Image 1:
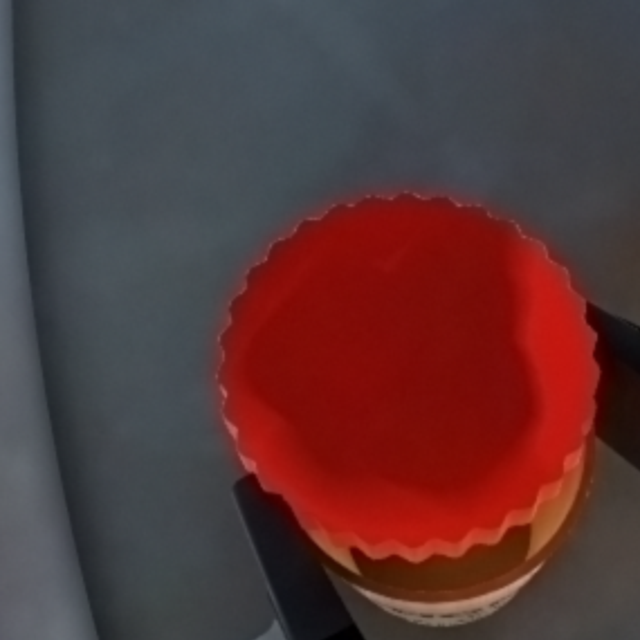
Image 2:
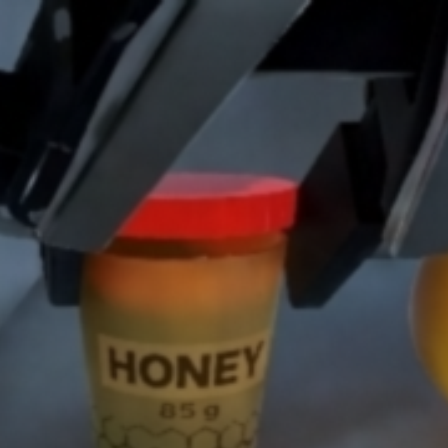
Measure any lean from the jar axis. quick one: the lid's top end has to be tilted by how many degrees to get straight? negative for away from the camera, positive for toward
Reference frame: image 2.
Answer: +2°
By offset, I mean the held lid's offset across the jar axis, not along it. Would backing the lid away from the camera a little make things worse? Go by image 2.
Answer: Yes
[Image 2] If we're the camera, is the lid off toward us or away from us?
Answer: away from us
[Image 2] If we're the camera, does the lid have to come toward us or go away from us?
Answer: toward us
